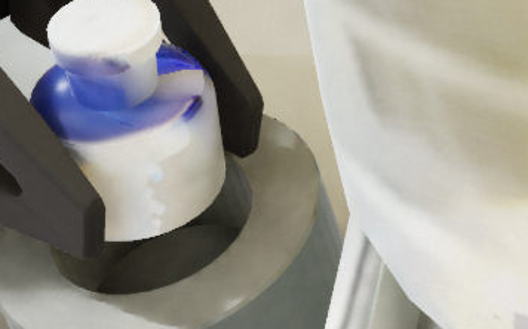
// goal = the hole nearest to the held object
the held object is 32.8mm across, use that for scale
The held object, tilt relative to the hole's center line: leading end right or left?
left
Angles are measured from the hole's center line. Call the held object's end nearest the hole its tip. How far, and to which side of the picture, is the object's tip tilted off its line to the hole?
9° to the left
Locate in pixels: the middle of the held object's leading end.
[133, 178]
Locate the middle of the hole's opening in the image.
[150, 217]
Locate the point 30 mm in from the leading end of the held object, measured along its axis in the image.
[103, 39]
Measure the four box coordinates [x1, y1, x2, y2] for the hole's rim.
[50, 147, 251, 294]
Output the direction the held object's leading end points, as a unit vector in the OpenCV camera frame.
[0.15, 0.77, 0.61]
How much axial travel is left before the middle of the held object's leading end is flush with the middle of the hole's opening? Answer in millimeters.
9 mm
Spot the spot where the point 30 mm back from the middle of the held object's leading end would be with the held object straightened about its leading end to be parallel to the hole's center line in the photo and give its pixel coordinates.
[74, 45]
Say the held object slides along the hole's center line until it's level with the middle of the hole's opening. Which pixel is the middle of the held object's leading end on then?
[149, 216]
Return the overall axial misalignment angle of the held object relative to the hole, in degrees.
9°
